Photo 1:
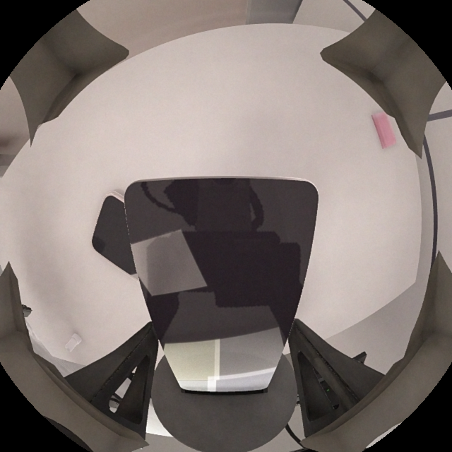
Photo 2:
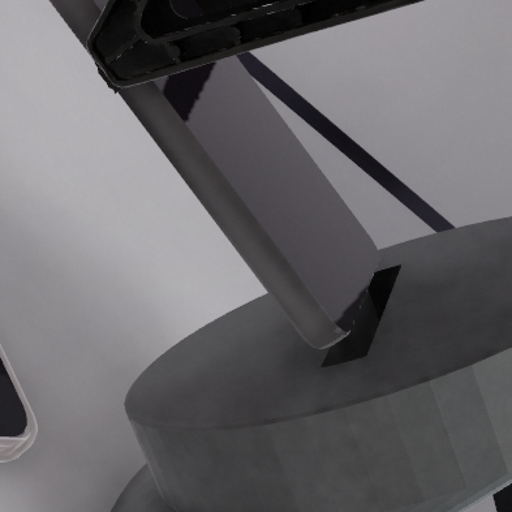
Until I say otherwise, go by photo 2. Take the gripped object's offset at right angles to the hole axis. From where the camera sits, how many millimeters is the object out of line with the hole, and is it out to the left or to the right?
1.9 mm, to the left
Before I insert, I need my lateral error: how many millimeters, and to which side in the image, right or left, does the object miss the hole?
1.9 mm, left
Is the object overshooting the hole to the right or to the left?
left
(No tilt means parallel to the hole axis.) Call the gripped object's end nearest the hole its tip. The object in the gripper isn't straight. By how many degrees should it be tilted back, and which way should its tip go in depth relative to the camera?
3°, tip away from the camera
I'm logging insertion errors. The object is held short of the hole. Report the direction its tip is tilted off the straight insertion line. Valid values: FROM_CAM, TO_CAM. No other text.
TO_CAM
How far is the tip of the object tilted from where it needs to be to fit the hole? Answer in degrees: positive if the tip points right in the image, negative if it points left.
+16°
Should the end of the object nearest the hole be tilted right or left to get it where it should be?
left
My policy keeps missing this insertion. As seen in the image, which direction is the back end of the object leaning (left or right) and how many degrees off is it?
Left, 16 degrees
